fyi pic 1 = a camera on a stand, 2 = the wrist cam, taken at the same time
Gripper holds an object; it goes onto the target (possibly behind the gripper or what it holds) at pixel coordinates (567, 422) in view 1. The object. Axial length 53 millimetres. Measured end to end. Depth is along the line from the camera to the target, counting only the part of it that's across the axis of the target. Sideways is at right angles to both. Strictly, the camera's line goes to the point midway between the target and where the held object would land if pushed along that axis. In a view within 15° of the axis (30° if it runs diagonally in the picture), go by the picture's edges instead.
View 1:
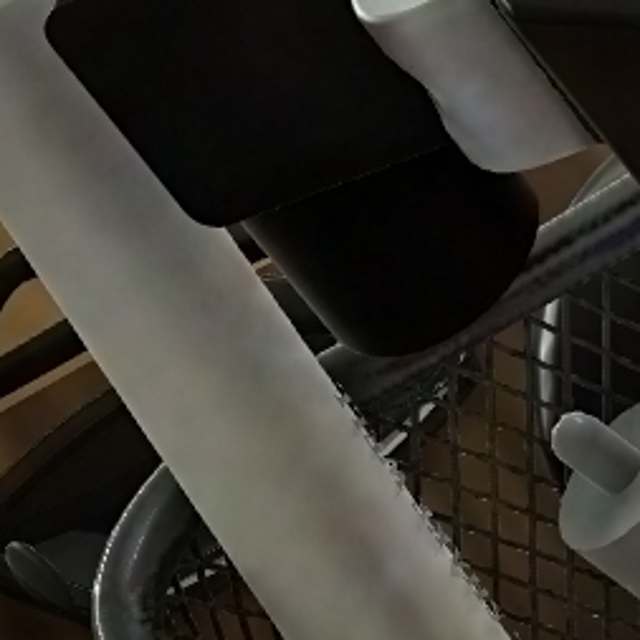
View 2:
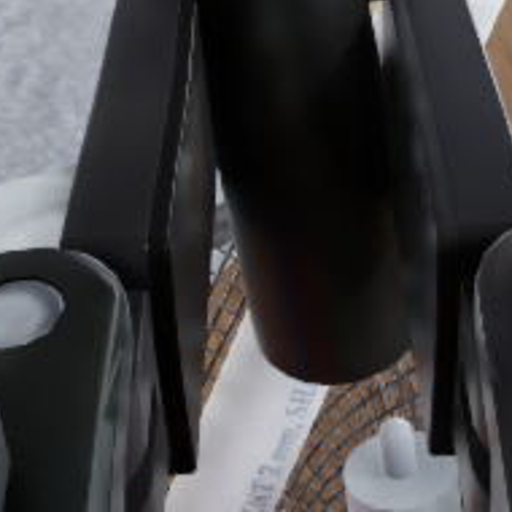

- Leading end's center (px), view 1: (434, 260)
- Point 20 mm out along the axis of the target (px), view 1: (454, 242)
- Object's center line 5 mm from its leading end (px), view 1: (398, 219)
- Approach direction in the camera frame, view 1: [0.39, 0.70, 0.60]
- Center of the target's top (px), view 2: (395, 426)
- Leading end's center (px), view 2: (338, 316)
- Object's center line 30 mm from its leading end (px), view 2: (297, 96)
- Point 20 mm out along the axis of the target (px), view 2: (392, 324)
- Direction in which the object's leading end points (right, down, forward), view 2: [0.13, 0.83, 0.55]
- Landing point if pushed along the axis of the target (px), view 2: (348, 437)
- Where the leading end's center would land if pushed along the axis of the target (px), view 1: (568, 473)

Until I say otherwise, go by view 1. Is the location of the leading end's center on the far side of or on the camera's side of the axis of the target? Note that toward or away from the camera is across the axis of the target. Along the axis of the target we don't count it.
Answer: Camera's side

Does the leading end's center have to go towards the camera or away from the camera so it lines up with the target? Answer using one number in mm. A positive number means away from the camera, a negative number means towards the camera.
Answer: +6

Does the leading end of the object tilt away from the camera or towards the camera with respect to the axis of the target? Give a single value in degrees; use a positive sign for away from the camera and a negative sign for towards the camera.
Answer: +2

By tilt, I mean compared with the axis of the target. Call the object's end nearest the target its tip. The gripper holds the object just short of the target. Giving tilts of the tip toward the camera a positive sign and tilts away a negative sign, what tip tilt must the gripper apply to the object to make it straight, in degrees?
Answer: +2°

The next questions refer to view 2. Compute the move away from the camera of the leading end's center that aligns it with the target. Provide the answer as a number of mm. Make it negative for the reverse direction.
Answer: +1

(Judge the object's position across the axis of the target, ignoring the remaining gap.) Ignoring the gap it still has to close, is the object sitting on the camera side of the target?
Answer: Yes
